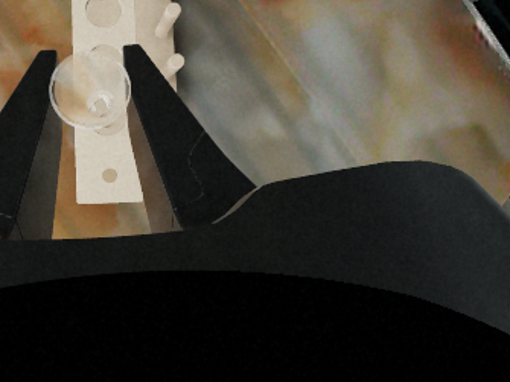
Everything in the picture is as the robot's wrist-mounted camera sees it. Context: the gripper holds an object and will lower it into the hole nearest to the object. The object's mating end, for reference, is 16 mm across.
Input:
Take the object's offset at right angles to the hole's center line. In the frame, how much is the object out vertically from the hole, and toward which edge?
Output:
6.4 mm, toward the top edge
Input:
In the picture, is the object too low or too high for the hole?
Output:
It's too high in the picture.
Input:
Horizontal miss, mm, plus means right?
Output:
-3.2 mm
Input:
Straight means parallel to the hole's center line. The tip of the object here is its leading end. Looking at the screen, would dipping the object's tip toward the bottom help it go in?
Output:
Yes
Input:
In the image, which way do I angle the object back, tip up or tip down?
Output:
Tip down
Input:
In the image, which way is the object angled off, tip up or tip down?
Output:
Tip up
